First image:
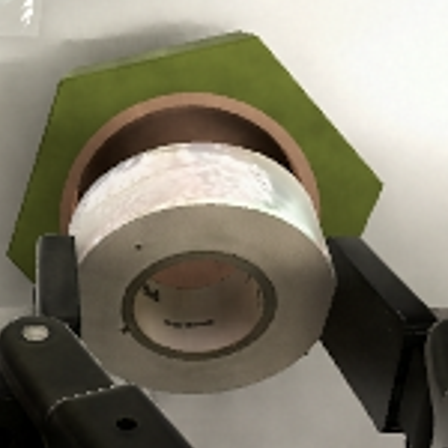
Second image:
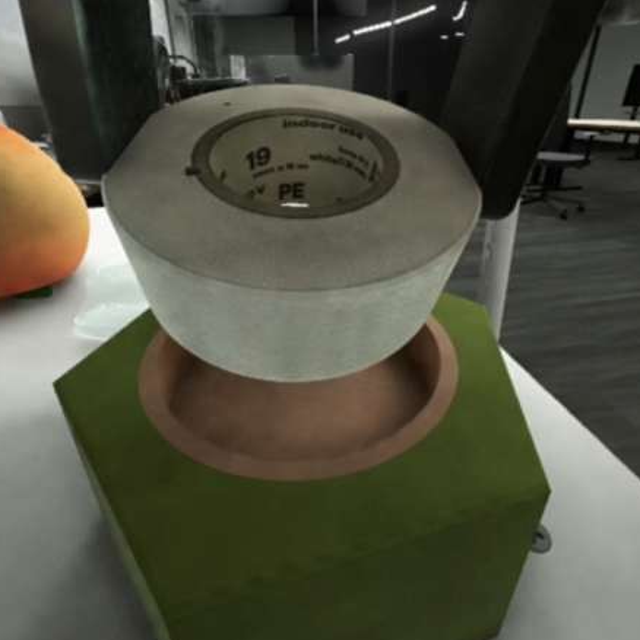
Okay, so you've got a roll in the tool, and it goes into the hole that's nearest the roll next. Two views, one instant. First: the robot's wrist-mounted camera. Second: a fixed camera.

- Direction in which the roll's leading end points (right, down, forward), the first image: [0.06, -0.64, 0.77]
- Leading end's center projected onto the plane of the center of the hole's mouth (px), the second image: (297, 336)
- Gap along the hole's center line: 20.9 mm
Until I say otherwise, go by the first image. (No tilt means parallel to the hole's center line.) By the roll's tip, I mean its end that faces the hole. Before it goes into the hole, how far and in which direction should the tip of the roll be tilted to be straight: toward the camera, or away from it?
23° away from the camera
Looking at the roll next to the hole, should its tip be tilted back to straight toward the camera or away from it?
Its tip should be tilted back away from the camera.
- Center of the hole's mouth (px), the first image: (187, 222)
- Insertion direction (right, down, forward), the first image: [0.12, -0.28, 0.95]
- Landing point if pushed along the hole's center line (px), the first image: (185, 221)
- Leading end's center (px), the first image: (190, 245)
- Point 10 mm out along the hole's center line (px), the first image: (189, 233)
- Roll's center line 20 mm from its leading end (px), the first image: (198, 309)
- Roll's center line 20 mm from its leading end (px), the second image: (297, 152)
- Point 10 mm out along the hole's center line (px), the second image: (298, 296)
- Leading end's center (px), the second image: (294, 245)
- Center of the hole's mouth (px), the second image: (299, 336)
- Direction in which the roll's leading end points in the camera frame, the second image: [-0.05, 0.70, 0.72]
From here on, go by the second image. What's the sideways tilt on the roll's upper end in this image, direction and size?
Right, 3°
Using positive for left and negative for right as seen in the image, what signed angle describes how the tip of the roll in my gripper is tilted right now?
3°
